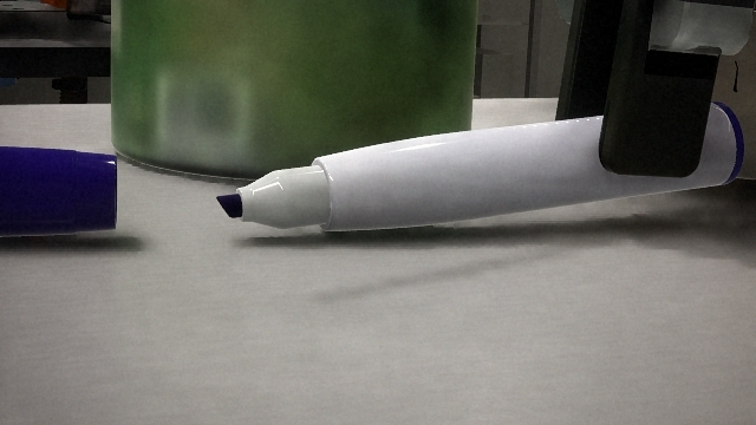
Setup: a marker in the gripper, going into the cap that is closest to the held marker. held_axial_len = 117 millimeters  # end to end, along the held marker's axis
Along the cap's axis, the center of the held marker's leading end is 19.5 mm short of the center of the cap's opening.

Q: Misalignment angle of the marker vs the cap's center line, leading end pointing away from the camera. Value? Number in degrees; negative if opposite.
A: -10

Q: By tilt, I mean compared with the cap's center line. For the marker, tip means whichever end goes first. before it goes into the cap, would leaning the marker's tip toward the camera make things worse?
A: yes
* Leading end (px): (216, 203)
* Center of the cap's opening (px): (116, 192)
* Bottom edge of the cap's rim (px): (116, 224)
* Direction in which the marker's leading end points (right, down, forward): [-0.93, 0.13, -0.33]
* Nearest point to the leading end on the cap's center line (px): (216, 193)
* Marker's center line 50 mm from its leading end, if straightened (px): (464, 205)
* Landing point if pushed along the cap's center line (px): (116, 203)
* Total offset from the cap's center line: 2.1 mm
